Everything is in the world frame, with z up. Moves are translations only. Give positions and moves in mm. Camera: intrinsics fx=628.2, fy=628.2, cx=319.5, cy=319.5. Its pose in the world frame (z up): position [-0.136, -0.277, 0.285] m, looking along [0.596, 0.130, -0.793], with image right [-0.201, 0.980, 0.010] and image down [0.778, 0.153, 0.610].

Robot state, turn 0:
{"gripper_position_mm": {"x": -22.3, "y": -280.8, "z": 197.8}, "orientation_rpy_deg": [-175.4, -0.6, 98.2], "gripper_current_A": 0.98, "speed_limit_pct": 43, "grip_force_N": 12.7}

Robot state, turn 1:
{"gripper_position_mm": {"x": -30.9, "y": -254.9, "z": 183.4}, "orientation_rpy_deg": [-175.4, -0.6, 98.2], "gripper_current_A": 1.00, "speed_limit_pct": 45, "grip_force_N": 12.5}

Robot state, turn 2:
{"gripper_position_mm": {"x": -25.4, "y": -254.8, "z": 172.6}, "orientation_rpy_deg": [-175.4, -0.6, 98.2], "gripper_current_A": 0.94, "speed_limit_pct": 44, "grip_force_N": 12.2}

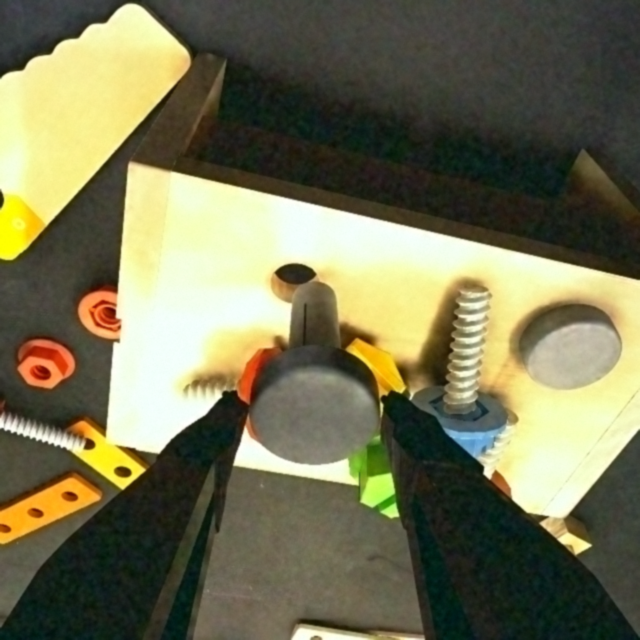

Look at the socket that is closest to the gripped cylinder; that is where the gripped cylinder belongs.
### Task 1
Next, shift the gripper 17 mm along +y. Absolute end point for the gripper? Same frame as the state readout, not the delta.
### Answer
{"x": -25.4, "y": -237.8, "z": 172.6}

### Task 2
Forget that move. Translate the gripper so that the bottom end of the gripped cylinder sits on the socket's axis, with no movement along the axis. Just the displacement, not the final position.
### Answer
{"x": 2.1, "y": -6.0, "z": 0.0}

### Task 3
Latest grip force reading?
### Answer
12.2 N

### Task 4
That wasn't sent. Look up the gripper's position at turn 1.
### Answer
{"x": -30.9, "y": -254.9, "z": 183.4}
